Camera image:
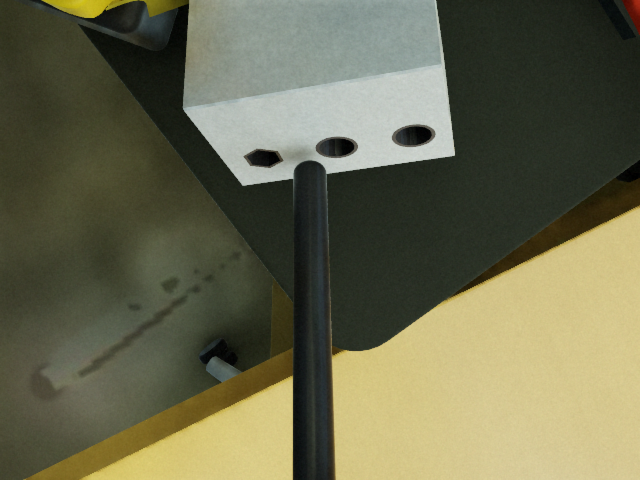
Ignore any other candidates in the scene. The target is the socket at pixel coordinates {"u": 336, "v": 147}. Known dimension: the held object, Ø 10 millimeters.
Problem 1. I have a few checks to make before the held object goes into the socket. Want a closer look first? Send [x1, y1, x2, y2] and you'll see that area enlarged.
[240, 80, 430, 270]
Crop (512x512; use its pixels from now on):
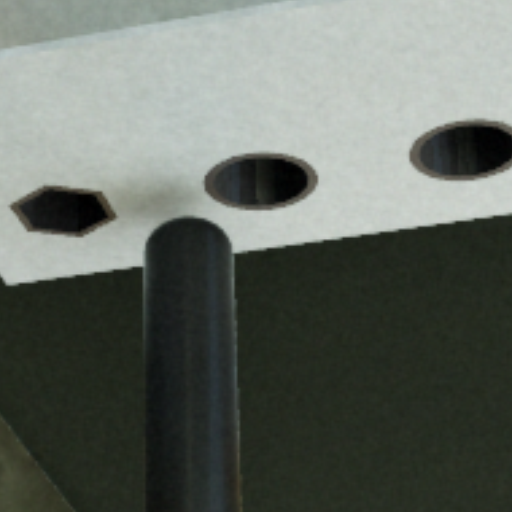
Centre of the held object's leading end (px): (188, 233)
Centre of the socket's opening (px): (260, 182)
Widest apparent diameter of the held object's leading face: 82 px
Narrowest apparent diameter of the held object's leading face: 51 px
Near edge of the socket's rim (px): (261, 157)
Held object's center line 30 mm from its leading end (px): (191, 460)
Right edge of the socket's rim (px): (308, 180)
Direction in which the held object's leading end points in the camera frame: [-0.02, -0.84, 0.54]
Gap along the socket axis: 4.9 mm
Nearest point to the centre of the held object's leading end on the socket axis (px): (262, 220)
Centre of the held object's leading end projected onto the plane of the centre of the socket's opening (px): (187, 195)
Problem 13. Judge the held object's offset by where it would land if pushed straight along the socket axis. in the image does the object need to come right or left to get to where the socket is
right
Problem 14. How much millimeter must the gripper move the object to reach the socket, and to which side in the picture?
8.3 mm to the right
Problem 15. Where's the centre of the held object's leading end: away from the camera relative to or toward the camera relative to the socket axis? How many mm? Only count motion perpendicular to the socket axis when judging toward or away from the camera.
Away, 2.5 mm
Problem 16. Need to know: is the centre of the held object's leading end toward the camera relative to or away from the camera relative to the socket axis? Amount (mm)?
Away, 2.5 mm
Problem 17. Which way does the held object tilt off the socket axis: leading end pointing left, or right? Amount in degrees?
0°
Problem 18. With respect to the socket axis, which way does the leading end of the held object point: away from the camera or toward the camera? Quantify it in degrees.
Away, 10°
